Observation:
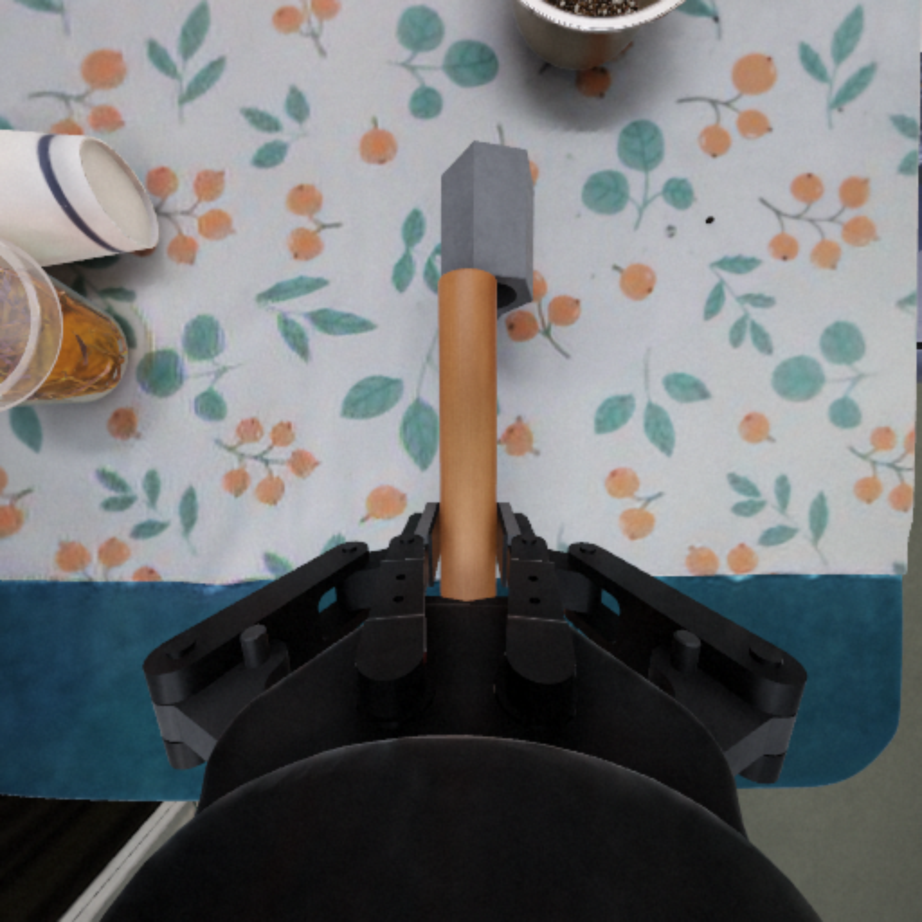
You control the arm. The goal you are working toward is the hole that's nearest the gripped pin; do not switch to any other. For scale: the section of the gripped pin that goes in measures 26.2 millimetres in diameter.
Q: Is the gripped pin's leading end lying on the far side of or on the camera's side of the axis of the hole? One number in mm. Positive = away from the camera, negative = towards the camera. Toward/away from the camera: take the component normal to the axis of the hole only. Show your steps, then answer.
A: Leading end at (467, 281), hole at (487, 297)
Gap along the axis ≈ 1.7 mm
Pushed straight in, it lands at (467, 277)
Its miss has a component of 20.4 px towards the camera
Scale that way ≈ 1.09 px/mm
Offset = 20.4 / 1.09 = 18.7 mm
Answer: -18.7
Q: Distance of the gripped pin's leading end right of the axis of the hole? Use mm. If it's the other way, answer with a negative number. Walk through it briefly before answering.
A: Leading end at (467, 281), hole at (487, 297)
Gap along the axis ≈ 1.7 mm
Pushed straight in, it lands at (467, 277)
Its miss has a component of 20.7 px left
Scale that way ≈ 2.19 px/mm
Offset = 20.7 / 2.19 = 9.5 mm
Answer: -9.5
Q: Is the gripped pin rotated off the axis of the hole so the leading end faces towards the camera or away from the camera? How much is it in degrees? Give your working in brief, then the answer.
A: If it were straight, the gripped pin would be seen about 63° from end-on
It's seen about 68° from end-on
Its back end leans 68 - 63 = 5° away from the camera, so its leading end points towards the camera
Answer: 5 degrees towards
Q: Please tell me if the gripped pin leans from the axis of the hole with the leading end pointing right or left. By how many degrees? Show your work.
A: Leading end at (467, 281)
50 mm back along its center line: (467, 399)
If it were straight, that would be at (466, 398)
The difference has a component of 0.8 px right
At about 2.28 px/mm, that's 0.8 / 2.28 = 0.4 mm
Its back end leans asin(0.4 / 50) = 0° that way
Answer: 0 degrees
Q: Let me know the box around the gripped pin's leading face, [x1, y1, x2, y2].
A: [437, 267, 496, 293]
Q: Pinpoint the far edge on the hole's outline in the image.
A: (487, 310)
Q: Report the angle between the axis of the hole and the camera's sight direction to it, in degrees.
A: 65
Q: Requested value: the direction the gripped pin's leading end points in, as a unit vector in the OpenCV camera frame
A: [-0.01, -0.99, -0.11]
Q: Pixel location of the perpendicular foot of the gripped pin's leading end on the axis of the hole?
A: (487, 300)
